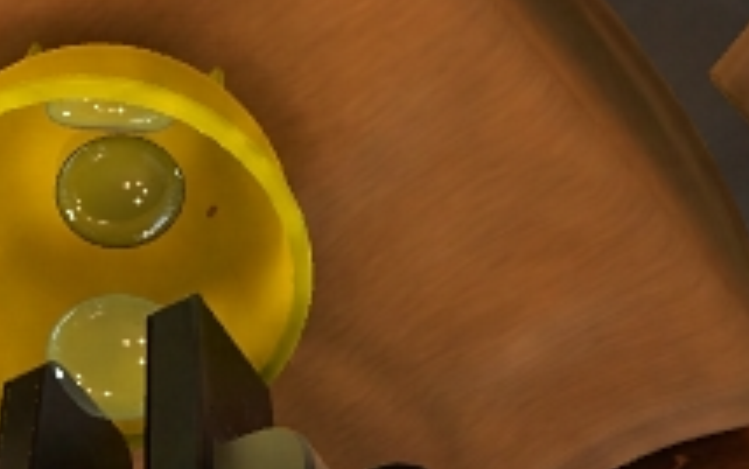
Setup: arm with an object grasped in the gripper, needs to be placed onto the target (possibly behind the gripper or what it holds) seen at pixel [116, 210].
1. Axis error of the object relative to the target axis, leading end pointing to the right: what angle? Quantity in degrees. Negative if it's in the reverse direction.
-1

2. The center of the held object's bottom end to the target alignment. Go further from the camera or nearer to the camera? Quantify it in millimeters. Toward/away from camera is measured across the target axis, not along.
nearer, 9.0 mm

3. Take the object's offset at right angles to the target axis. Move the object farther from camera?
No

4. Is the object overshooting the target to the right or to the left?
right

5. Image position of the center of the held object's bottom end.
(121, 345)

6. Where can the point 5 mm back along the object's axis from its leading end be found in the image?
(118, 368)

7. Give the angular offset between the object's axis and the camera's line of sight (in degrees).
39°

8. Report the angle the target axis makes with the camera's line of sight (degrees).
30°

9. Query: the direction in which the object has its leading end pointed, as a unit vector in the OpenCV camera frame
[0.08, -0.46, 0.88]

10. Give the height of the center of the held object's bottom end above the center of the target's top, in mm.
21.3 mm

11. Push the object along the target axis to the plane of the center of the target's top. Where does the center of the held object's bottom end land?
(132, 263)

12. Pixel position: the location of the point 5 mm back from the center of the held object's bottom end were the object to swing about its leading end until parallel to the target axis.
(118, 367)
